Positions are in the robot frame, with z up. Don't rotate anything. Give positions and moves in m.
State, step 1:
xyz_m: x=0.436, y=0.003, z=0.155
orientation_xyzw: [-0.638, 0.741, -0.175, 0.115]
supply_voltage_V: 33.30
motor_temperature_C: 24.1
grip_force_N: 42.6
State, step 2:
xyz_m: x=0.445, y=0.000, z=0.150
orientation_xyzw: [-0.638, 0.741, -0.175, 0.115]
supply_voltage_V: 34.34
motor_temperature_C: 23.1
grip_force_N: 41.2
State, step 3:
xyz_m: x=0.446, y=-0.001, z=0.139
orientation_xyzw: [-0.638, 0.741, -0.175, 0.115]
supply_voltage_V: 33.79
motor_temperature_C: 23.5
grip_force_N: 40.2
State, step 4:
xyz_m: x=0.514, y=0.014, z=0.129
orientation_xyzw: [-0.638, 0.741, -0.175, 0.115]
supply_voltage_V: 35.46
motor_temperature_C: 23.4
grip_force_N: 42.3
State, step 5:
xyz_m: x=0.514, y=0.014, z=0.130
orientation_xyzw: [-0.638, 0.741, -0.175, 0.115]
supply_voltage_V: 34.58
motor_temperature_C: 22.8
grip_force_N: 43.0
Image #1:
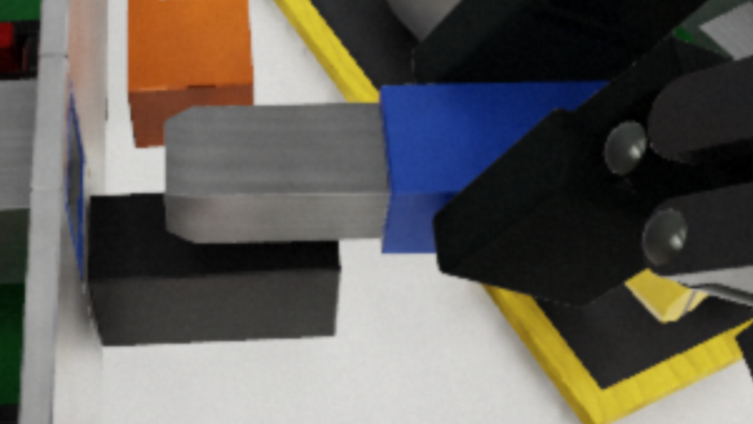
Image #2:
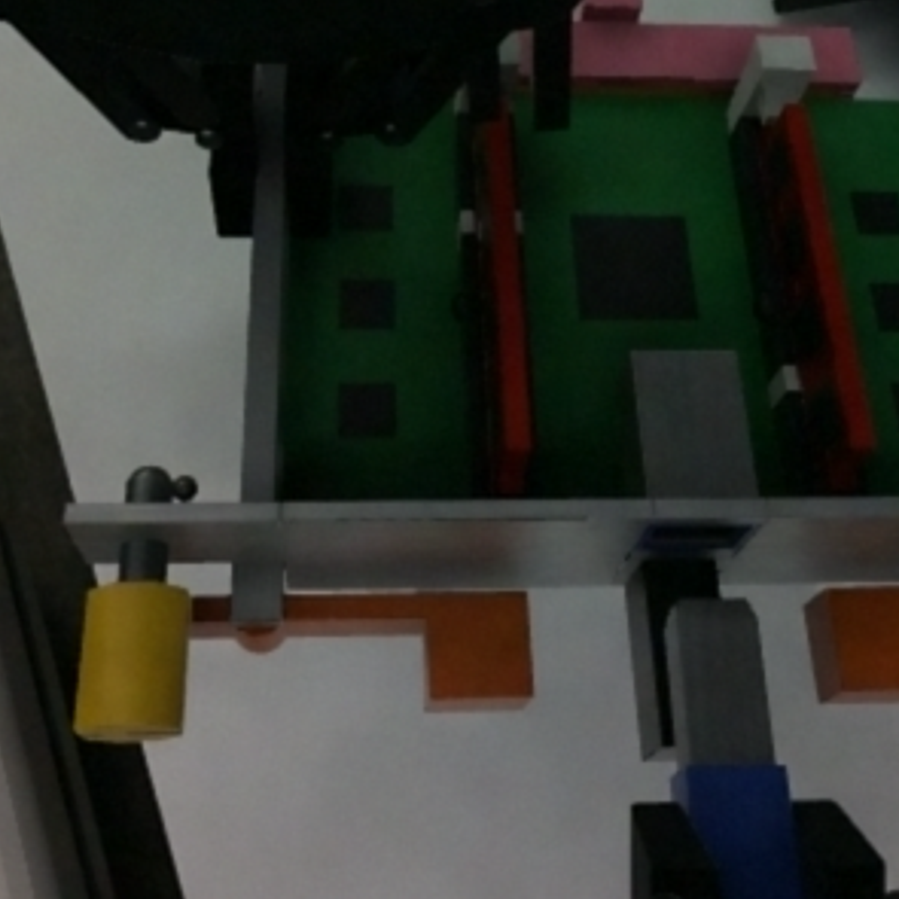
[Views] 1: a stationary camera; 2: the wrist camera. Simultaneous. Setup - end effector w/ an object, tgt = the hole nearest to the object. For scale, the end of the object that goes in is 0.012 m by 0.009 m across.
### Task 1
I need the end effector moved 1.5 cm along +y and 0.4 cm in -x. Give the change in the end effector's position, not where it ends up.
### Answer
x=-0.004, y=0.015, z=0.000
